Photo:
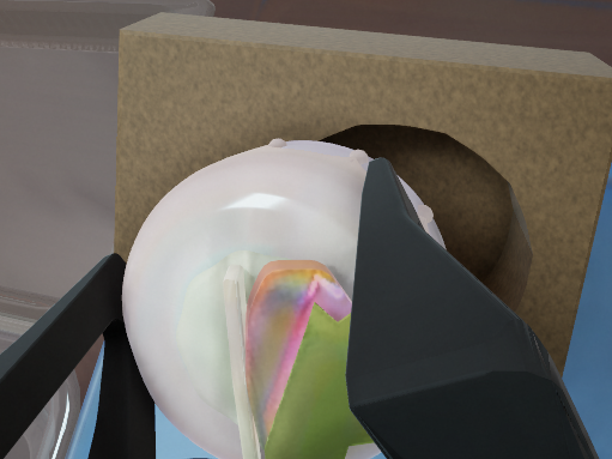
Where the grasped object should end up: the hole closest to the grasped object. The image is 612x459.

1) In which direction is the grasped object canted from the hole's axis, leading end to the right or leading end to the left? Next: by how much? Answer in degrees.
8.9 degrees right
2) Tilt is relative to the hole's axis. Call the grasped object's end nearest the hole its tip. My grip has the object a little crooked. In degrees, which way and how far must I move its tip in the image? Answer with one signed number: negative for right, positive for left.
8.9°
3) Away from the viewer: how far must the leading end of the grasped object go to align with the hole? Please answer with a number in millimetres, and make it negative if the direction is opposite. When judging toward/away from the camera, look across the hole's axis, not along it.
-2.0
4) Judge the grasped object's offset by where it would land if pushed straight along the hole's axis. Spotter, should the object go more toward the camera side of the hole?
Yes
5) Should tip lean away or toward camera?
toward
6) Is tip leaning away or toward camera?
away
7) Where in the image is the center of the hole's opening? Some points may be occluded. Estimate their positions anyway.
(385, 258)
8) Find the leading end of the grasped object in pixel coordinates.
(306, 279)
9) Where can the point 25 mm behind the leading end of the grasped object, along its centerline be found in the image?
(278, 313)
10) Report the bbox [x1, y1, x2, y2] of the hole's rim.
[249, 124, 532, 379]
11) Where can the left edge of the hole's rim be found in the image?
(247, 240)
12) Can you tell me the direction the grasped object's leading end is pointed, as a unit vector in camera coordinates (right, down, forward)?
[0.32, -0.16, 0.93]
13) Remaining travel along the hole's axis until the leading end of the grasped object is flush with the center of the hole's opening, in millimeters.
14.0 mm
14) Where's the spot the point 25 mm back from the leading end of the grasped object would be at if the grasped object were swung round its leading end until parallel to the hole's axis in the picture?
(295, 330)
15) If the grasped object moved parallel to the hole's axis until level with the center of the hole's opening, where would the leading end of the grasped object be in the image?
(311, 256)
